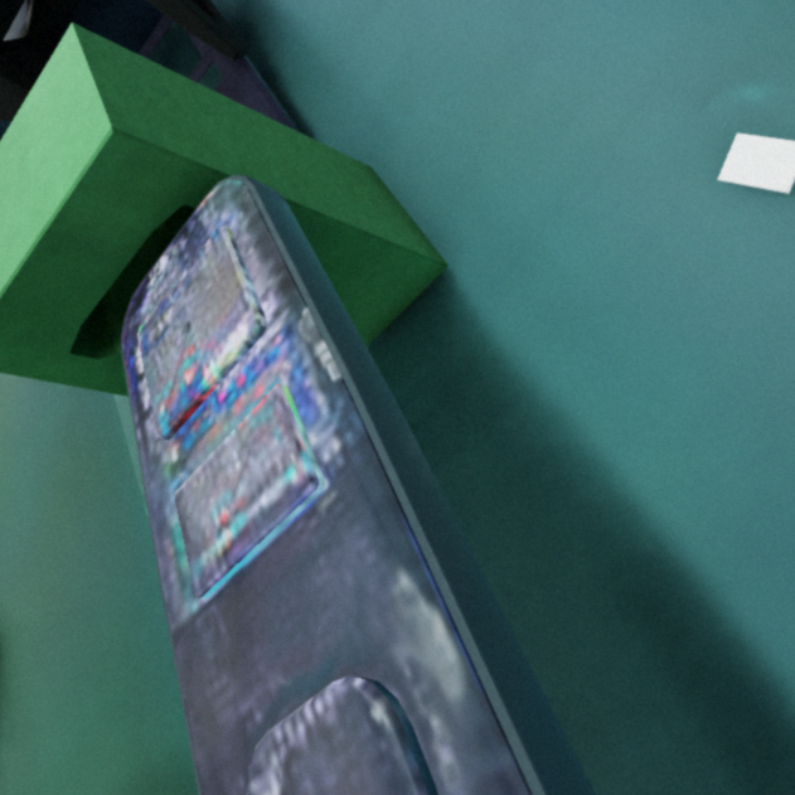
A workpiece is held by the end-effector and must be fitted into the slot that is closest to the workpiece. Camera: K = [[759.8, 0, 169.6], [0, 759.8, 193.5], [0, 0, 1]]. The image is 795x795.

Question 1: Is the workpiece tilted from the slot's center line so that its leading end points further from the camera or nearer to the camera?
Further

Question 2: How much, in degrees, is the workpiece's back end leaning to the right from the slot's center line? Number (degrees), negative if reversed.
-4

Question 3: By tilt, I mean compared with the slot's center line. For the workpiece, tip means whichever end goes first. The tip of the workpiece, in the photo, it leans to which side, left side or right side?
right

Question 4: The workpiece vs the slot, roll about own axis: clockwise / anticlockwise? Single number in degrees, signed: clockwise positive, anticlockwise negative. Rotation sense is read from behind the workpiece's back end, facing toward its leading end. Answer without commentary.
-1

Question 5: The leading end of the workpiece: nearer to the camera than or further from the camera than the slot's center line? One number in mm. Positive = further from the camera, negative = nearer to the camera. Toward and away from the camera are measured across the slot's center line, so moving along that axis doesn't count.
-16

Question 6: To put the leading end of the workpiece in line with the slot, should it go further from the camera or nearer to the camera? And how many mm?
Further, 16 mm

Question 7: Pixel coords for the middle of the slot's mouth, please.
[140, 288]

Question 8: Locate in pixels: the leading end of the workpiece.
[188, 245]

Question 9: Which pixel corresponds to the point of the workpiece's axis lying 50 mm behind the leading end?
[255, 453]

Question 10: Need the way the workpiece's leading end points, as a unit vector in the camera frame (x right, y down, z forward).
[-0.18, -0.58, 0.79]

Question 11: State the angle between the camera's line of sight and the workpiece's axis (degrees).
41°

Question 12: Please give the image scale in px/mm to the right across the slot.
4.5

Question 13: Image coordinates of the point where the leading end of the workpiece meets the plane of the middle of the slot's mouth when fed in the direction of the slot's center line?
[178, 220]
